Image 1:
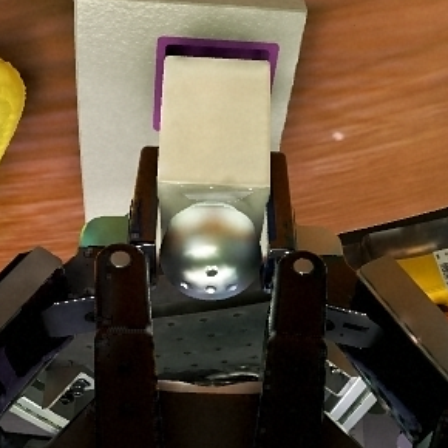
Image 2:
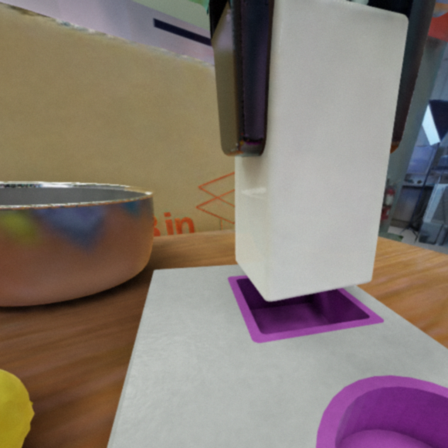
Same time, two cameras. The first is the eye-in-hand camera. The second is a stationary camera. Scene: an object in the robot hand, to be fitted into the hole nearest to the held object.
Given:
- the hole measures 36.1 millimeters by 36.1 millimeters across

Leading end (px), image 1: [215, 99]
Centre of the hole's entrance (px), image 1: [213, 89]
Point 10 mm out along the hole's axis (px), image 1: [214, 106]
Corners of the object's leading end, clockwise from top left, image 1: [164, 54], [270, 59], [260, 140], [164, 135]
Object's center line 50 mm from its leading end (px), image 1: [212, 205]
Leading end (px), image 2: [295, 270]
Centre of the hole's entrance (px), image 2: [295, 296]
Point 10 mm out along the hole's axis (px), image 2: [299, 270]
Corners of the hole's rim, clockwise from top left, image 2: [235, 279], [316, 272], [372, 317], [261, 335]
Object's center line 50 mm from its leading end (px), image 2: [307, 76]
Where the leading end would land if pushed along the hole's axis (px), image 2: [293, 293]
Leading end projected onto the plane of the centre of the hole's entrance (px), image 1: [214, 84]
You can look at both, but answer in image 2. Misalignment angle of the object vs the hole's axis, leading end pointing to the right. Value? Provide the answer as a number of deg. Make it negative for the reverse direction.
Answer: 4
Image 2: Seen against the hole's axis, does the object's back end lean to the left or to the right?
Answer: Left
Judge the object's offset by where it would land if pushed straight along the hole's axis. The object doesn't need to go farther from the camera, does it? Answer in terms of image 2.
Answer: No, it doesn't.
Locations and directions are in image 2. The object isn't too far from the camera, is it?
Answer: Yes, it is.
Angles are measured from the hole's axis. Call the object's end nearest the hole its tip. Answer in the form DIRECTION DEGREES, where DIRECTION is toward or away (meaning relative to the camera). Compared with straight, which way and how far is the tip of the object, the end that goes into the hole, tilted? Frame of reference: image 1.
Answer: away 2
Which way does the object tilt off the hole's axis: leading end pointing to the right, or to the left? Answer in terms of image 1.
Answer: Right
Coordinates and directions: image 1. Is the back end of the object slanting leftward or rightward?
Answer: It slants leftward.
